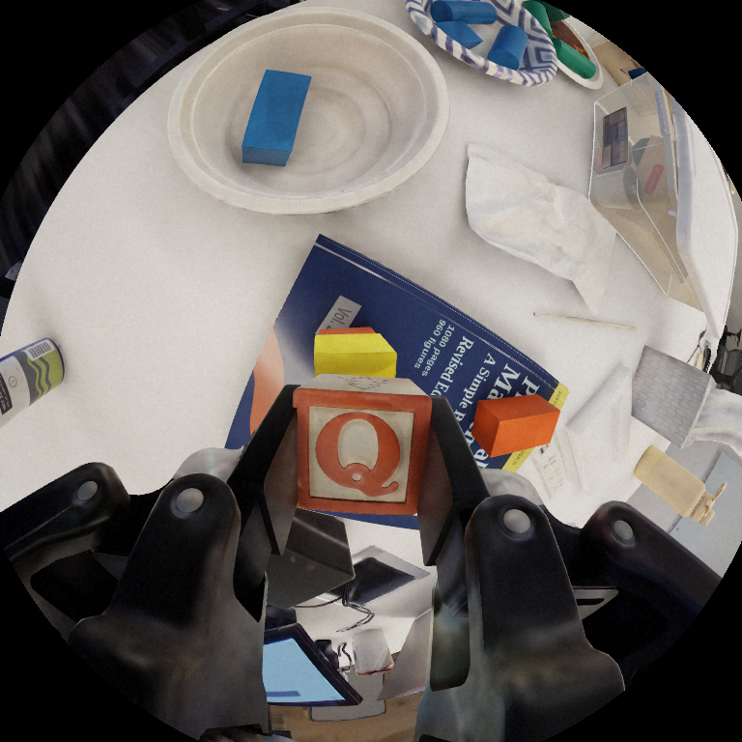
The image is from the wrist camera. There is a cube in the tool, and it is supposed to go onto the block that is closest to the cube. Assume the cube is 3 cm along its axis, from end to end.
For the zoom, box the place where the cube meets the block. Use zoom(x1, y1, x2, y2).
zoom(270, 310, 490, 530)
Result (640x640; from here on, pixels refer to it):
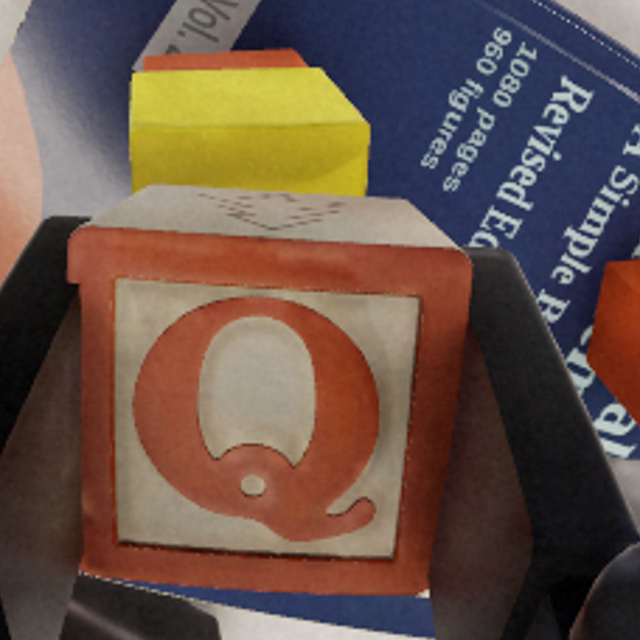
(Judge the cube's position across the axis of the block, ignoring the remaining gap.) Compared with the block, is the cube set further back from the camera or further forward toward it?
Further back
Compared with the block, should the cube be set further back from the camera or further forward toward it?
Further forward
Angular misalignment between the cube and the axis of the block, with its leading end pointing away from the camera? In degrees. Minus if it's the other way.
18
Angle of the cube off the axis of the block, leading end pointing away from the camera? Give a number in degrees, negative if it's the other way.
18
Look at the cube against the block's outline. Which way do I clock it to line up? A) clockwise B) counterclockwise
B
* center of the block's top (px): (251, 242)
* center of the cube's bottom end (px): (270, 323)
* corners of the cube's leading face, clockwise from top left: (141, 182), (415, 198), (392, 451), (136, 436)
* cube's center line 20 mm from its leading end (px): (265, 384)
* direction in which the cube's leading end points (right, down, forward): [-0.01, -0.09, 1.00]
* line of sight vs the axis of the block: 27 deg
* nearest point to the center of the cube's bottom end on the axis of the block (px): (271, 304)
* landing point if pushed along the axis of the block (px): (251, 259)
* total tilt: 19 deg
